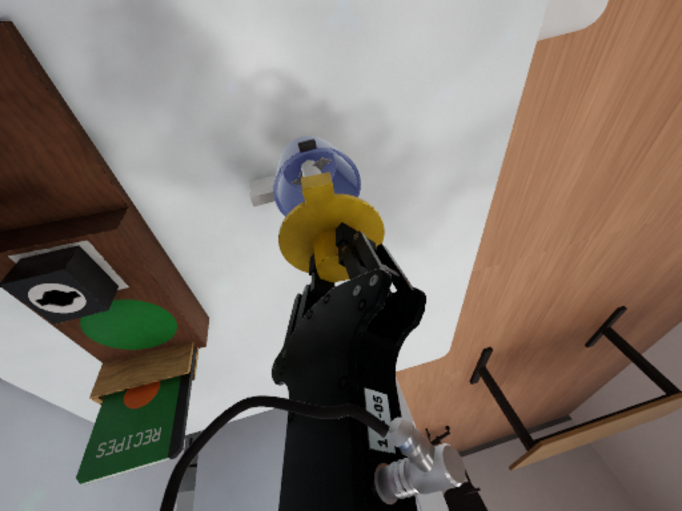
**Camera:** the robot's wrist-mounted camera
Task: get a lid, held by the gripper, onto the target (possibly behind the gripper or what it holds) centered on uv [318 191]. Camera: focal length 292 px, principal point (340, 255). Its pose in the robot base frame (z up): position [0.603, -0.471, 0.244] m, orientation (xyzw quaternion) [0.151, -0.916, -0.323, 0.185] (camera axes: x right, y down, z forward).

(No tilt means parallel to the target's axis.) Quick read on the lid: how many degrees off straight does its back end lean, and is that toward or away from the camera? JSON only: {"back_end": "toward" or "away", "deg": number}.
{"back_end": "away", "deg": 3}
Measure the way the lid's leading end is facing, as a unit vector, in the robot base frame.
[-0.06, -0.12, -0.99]
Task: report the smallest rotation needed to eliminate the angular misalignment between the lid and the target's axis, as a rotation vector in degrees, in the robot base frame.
[7, -4, 0]
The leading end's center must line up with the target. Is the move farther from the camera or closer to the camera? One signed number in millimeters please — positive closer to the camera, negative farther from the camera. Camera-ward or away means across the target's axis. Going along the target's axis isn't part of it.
+6.2
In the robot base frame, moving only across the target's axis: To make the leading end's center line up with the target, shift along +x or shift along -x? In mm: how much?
2.5 mm +x
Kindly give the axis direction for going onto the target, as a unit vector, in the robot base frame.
[0.00, 0.00, -1.00]
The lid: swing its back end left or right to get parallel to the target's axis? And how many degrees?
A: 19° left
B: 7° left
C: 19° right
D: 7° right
D
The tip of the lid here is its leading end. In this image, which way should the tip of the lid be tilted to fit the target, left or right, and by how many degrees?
Left, 7 degrees
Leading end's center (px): (330, 229)
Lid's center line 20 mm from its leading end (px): (334, 250)
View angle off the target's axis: 31°
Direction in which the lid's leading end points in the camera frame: [-0.14, -0.72, 0.68]
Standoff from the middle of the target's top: 41.1 mm
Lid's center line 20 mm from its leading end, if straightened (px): (337, 247)
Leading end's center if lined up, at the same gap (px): (330, 221)
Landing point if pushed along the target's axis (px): (319, 198)
